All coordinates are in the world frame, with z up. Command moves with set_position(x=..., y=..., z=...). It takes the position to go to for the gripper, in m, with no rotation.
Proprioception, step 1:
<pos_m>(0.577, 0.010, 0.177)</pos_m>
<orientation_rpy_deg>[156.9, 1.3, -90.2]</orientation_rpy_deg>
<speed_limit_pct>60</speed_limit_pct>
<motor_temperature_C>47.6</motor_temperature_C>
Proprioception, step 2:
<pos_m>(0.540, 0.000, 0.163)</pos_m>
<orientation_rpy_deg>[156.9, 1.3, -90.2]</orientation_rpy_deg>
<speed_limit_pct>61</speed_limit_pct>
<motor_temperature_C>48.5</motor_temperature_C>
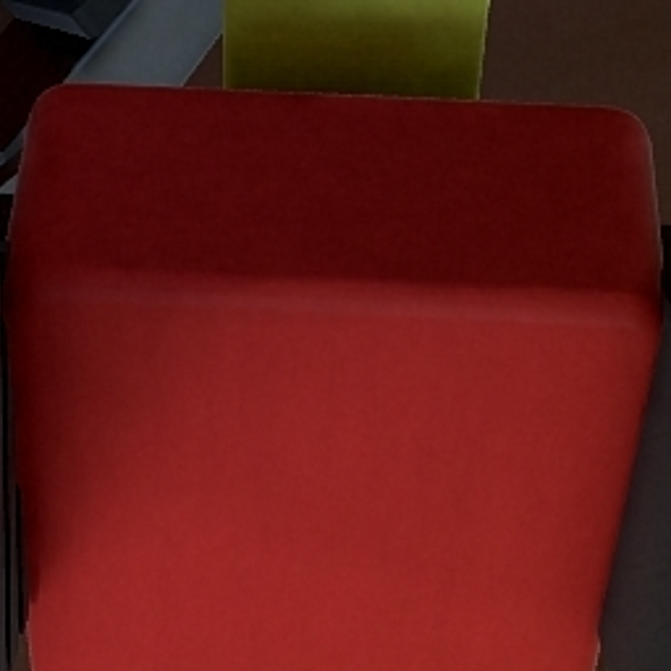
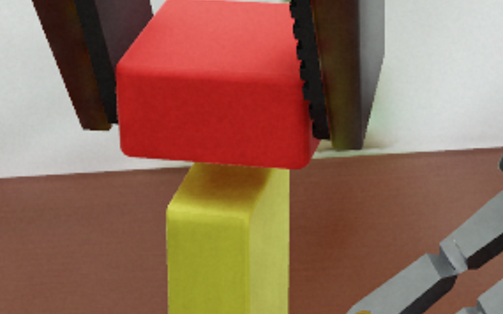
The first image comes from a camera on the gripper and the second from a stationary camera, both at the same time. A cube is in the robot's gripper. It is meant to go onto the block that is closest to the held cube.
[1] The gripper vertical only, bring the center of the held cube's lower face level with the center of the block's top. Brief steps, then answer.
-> Now at (0.540, 0.000, 0.163)
Move by (0.000, 0.000, -0.007)
x: 0.540 + 0.000 = 0.540
y: 0.000 + 0.000 = 0.000
z: 0.163 - 0.007 = 0.156
Final answer: set_position(x=0.540, y=0.000, z=0.156)

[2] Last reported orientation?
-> [156.9, 1.3, -90.2]

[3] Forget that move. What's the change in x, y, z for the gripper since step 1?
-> (-0.037, -0.010, -0.014)
